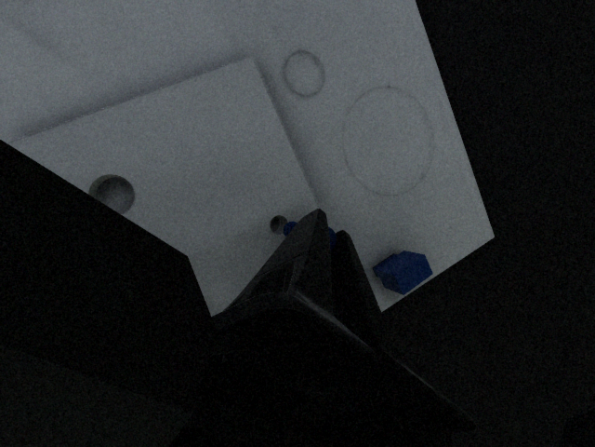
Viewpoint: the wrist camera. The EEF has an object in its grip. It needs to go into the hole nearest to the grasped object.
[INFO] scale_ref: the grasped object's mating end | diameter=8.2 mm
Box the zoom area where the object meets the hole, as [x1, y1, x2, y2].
[230, 170, 330, 270]
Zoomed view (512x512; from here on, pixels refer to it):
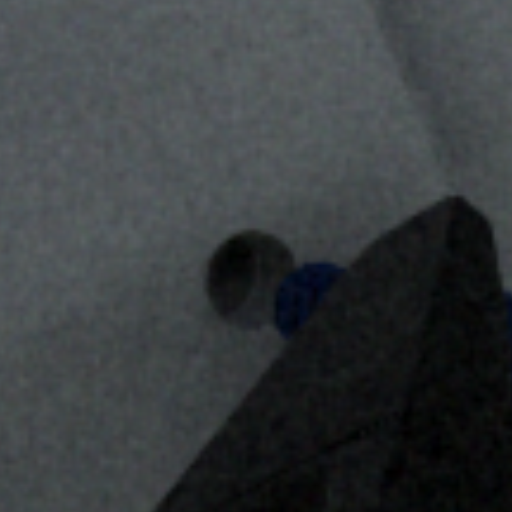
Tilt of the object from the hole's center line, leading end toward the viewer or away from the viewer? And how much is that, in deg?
Hard to tell from this view: somewhere between 37 deg toward and 8 deg away. I'd look again from closer, or from another side.
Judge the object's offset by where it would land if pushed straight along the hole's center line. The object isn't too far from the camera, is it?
Yes, it is.
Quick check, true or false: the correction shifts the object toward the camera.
True
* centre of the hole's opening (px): [253, 280]
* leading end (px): [310, 304]
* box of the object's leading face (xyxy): [272, 260, 348, 347]
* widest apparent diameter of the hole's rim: 96 px
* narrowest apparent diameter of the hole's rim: 90 px
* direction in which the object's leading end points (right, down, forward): [-0.51, -0.16, 0.84]
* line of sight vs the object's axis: 32 deg
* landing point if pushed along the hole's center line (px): [295, 300]
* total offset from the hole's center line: 4.7 mm
